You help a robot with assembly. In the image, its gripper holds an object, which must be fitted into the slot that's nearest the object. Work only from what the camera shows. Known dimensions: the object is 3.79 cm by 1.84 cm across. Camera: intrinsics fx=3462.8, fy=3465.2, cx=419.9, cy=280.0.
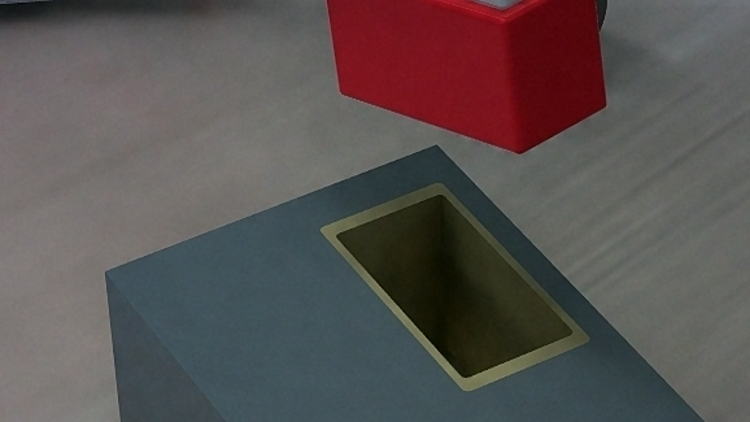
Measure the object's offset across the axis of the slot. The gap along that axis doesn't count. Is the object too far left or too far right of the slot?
right
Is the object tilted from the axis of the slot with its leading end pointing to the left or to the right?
right
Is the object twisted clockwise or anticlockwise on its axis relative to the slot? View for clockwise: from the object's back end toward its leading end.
anticlockwise
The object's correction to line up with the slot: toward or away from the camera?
Away
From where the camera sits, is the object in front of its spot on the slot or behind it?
in front
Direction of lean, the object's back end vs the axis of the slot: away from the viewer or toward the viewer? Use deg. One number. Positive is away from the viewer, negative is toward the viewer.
13
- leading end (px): (471, 101)
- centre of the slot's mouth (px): (452, 283)
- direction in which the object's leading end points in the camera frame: [0.12, 0.88, 0.47]
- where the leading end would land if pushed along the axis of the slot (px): (474, 288)
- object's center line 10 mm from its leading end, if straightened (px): (471, 46)
